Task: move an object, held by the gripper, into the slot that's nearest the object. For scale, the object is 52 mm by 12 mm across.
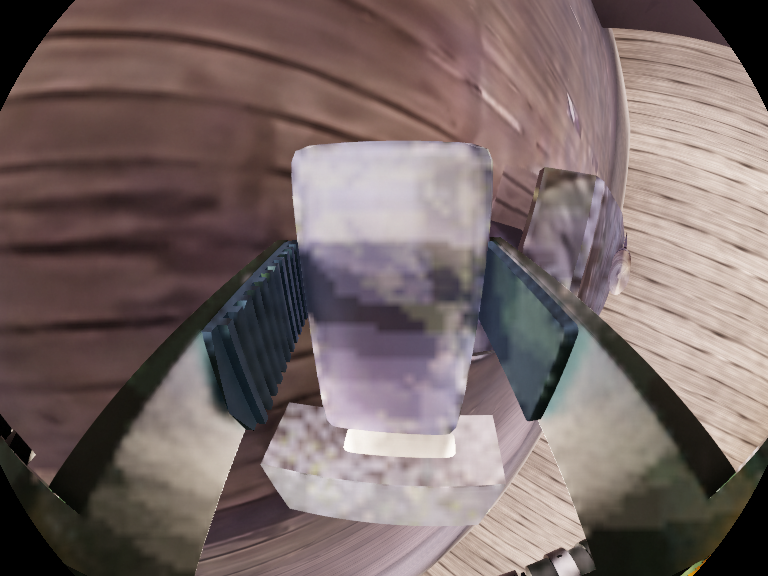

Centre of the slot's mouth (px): [399, 443]
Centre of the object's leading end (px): [391, 422]
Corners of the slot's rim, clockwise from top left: [348, 426], [454, 431], [456, 458], [342, 451]
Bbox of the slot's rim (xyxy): [342, 426, 456, 458]
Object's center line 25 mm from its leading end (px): [391, 378]
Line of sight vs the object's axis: 39.3°
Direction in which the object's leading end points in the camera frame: [0.01, 0.91, 0.41]
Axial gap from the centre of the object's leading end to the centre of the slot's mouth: 34.3 mm
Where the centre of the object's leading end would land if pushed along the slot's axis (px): [391, 464]
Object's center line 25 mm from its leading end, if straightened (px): [391, 378]
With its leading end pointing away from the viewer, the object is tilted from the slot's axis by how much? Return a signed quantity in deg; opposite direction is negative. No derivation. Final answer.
-0.8
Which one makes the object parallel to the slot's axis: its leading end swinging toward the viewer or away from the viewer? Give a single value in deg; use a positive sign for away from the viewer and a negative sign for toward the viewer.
0.8
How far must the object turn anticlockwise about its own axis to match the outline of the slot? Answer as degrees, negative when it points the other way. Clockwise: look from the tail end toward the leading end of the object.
0.7
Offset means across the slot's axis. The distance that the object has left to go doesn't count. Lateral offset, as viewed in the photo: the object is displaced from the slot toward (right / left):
Left
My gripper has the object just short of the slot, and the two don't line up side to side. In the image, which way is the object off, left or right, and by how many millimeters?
Left, 4.1 mm
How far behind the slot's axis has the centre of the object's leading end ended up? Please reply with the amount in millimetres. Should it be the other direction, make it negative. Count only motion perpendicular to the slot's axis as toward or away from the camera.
-13.4
